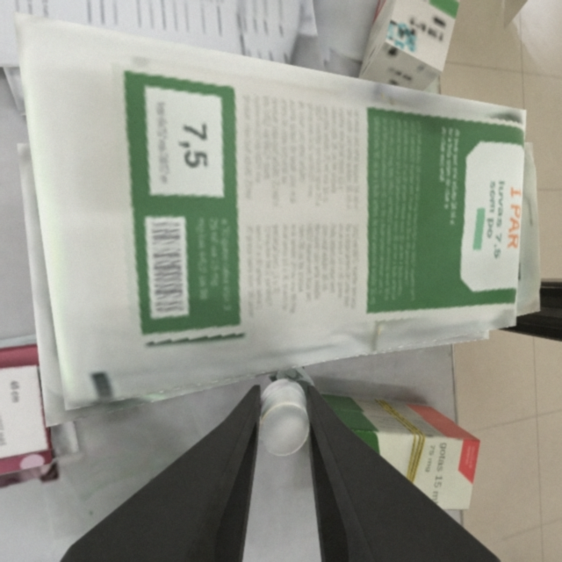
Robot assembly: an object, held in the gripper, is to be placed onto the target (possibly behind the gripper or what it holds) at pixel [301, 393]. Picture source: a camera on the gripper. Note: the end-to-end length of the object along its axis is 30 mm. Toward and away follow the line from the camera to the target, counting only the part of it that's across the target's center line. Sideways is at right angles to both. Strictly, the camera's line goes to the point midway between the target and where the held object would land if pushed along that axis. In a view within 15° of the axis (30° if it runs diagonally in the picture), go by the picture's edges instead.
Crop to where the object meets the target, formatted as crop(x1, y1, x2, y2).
crop(200, 360, 330, 490)
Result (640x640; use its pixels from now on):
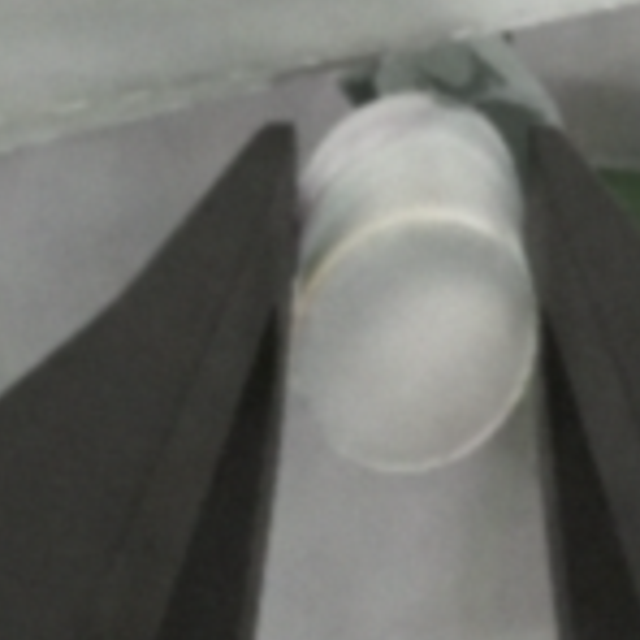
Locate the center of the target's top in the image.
[496, 167]
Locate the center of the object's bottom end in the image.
[405, 200]
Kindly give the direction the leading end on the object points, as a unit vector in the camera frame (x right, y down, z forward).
[-0.02, 0.16, 0.99]
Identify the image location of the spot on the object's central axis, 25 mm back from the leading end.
[413, 315]
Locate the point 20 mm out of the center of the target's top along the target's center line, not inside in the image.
[560, 280]
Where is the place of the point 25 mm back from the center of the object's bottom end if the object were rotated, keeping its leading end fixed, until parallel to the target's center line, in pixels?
[469, 369]
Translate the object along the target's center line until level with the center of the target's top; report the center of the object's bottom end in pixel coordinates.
[398, 180]
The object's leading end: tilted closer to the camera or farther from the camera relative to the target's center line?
Farther
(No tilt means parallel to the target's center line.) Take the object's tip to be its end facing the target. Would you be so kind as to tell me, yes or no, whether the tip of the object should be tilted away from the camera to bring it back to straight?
No
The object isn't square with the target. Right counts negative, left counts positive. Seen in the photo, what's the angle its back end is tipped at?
5°
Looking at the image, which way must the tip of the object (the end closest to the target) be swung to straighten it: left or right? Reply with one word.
left
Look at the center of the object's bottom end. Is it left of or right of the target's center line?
Left
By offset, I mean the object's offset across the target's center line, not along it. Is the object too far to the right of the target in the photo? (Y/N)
N
